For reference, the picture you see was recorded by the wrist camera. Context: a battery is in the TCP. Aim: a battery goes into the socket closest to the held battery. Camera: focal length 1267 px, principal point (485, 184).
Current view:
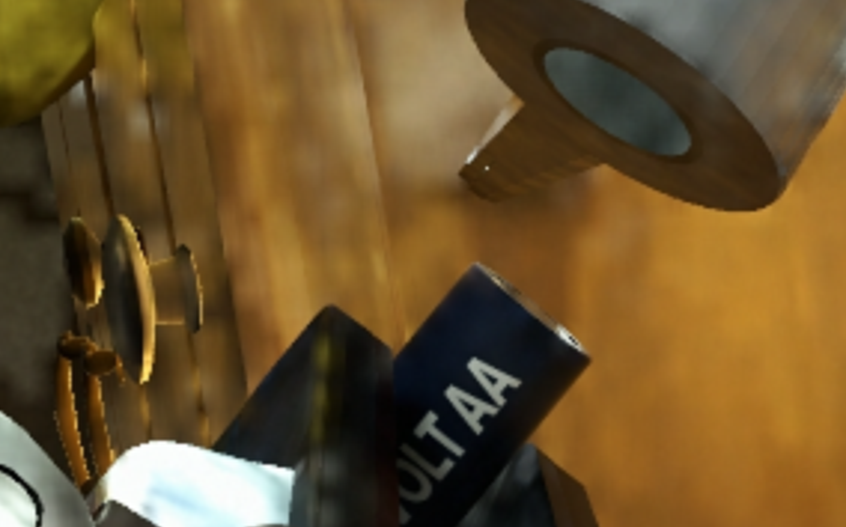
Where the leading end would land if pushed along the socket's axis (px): (642, 145)
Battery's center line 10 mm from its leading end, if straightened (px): (474, 399)
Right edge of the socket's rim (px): (687, 150)

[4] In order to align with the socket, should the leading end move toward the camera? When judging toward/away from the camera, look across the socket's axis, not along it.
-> Yes

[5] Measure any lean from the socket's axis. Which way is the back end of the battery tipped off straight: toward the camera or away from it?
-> The back end is tipped away from the camera.

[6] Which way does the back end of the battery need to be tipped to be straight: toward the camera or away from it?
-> The back end needs to be tipped toward the camera.
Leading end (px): (535, 307)
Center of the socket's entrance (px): (615, 103)

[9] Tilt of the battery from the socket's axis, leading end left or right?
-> Right

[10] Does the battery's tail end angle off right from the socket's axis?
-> No
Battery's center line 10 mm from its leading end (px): (466, 392)
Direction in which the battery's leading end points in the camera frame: [0.63, -0.77, -0.02]
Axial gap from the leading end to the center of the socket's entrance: 18.6 mm
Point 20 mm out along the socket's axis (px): (494, 283)
